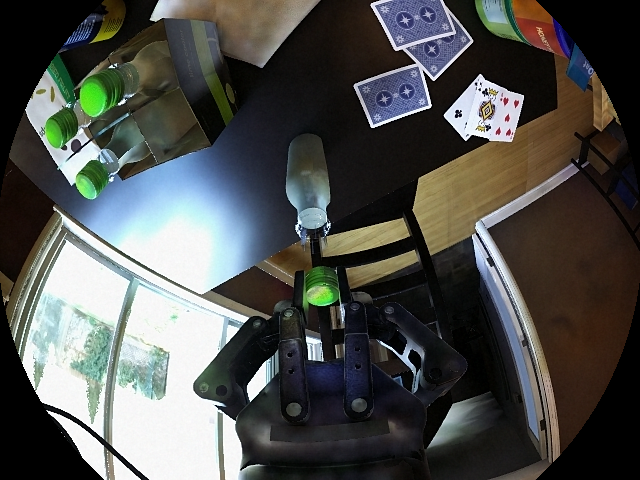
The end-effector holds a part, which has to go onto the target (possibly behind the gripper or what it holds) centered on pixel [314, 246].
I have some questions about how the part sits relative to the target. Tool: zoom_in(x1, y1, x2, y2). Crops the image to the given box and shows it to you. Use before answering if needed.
zoom_in(270, 220, 370, 320)
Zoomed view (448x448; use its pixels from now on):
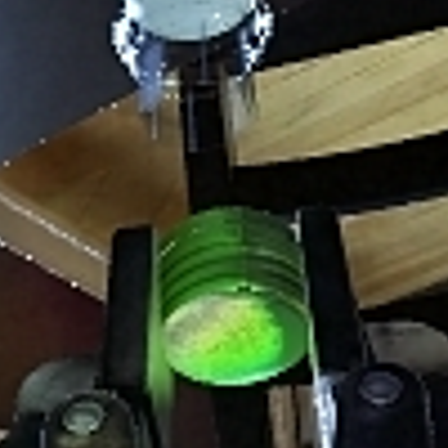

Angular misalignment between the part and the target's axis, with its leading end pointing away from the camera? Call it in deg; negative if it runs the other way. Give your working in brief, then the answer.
If it were straight, the part would be seen about 60° from end-on
It's seen about 49° from end-on
Its rear end leans 60 - 49 = 11° toward the camera, so its leading end points away from the camera
So: 11

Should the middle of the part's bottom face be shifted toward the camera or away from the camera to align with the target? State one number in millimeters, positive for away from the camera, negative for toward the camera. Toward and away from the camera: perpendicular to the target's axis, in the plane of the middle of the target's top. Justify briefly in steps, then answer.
Leading end at [228, 259], target at [199, 118]
Gap along the axis ≈ 21.1 mm
Pushed straight on, it lands at [219, 159]
Its miss has a component of 42.6 px away from the camera
Scale that way ≈ 3.45 px/mm
Offset = 42.6 / 3.45 = 12.3 mm
So: -12.3

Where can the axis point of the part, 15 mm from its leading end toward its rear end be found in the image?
[235, 329]

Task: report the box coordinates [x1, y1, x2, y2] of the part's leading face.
[152, 206, 304, 306]

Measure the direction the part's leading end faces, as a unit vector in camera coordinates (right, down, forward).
[-0.07, -0.62, 0.78]

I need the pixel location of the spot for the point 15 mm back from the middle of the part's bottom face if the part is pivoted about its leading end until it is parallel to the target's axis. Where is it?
[235, 338]
